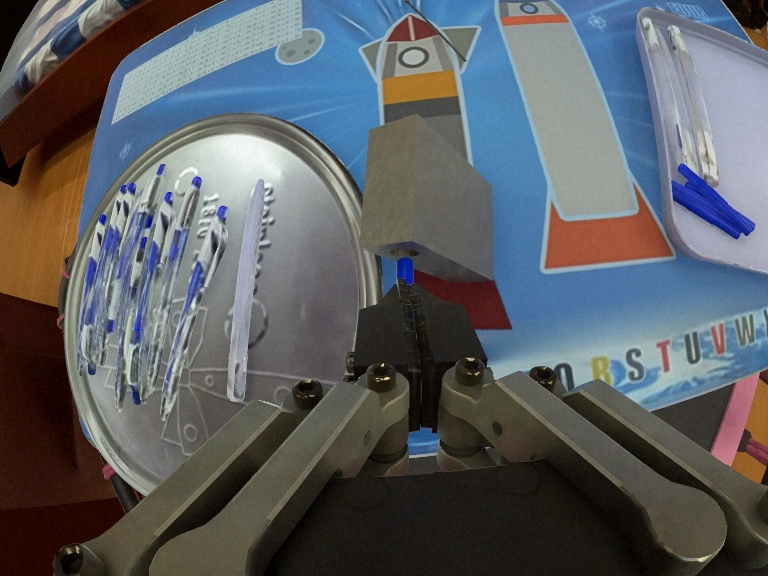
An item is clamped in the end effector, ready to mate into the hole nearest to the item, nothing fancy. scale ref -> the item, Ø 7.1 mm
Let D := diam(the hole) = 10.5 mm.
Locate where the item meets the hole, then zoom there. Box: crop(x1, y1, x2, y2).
crop(350, 210, 450, 310)
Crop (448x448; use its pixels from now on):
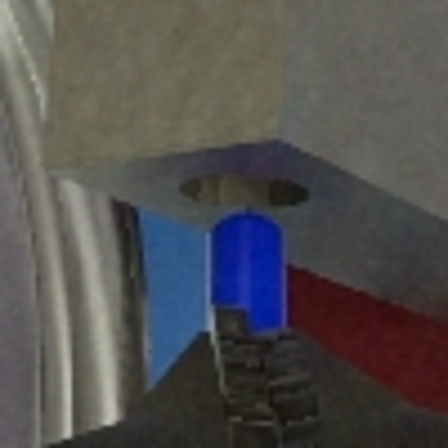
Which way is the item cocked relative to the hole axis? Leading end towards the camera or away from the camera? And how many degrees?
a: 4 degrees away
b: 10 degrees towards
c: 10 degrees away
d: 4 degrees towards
c
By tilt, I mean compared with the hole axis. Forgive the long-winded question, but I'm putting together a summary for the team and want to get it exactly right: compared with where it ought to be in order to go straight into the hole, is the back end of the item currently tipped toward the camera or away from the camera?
Toward
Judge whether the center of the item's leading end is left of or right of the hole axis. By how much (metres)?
0.0002 m right
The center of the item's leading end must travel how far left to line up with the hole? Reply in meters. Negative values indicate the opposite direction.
0.0002
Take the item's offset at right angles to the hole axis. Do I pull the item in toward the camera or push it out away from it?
Pull it in toward the camera, 2.2 mm.
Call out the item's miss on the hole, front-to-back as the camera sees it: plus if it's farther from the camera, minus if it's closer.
+2.2 mm
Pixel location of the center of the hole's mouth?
[244, 192]
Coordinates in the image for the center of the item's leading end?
[245, 220]
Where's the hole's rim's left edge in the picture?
[177, 188]
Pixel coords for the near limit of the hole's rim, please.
[245, 174]
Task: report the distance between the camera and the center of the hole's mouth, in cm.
13.6 cm
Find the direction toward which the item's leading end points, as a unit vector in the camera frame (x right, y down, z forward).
[0.01, -0.94, 0.33]
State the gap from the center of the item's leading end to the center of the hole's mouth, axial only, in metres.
0.0018
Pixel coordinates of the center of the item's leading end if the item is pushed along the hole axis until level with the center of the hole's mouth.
[246, 199]
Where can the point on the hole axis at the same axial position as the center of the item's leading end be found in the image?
[243, 214]
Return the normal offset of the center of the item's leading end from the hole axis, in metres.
0.0022
